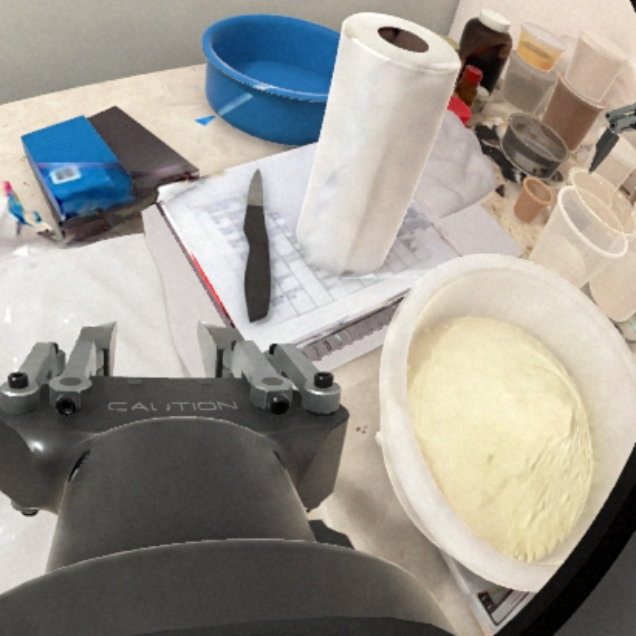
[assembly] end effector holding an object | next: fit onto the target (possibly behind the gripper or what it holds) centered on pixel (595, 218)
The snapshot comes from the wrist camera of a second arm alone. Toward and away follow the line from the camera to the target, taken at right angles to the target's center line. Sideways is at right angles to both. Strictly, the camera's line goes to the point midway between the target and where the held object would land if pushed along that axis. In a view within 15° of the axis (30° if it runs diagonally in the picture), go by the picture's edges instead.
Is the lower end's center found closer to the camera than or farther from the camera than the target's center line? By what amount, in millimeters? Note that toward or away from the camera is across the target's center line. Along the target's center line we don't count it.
Hard to tell from this view: somewhere between 11.0 mm closer and 7.0 mm farther. A closer look or another angle would help.
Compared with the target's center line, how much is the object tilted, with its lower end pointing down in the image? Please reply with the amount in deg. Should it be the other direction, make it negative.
+1
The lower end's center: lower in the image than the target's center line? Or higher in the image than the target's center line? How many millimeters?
0.8 mm higher
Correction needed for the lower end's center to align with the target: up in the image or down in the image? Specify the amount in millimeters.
0.8 mm down
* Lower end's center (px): (603, 206)
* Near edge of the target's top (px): (581, 236)
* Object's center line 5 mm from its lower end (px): (605, 202)
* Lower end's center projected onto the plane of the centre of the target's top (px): (594, 218)
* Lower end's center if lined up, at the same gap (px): (604, 206)
